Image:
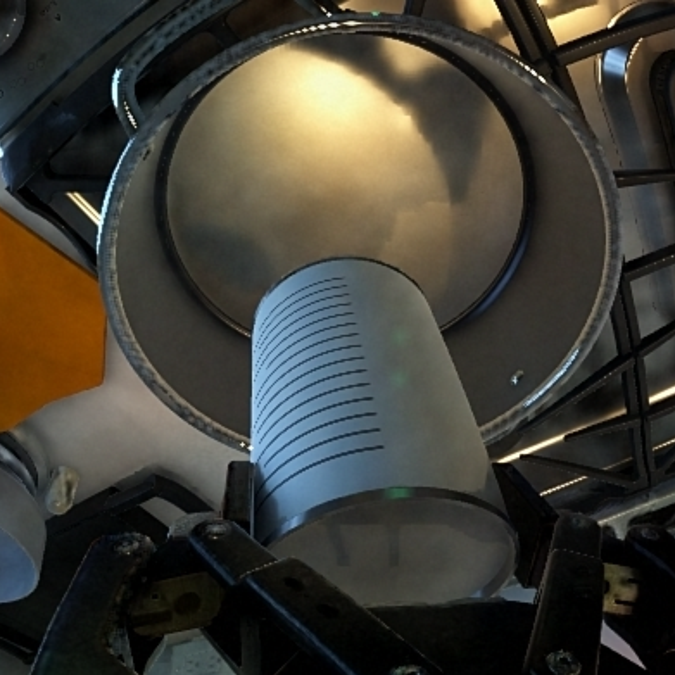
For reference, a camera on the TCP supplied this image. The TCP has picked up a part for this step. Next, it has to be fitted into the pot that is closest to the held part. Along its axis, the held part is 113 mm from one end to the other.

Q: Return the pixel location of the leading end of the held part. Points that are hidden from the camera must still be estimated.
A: (343, 335)
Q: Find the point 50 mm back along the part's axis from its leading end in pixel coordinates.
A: (359, 420)
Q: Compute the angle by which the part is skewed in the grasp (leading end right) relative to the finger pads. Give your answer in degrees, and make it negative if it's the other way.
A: 0
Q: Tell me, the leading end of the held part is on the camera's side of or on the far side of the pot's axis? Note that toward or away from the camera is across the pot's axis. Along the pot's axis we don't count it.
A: Far side
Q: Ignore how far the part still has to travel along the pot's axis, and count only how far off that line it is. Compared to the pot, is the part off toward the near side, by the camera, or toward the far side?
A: Toward the far side, 11 mm.
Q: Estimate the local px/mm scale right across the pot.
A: 2.5
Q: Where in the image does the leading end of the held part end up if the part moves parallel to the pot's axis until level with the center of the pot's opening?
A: (341, 323)
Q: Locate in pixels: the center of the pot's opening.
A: (374, 295)
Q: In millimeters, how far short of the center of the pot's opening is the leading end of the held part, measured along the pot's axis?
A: 9 mm
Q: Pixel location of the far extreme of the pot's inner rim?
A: (402, 463)
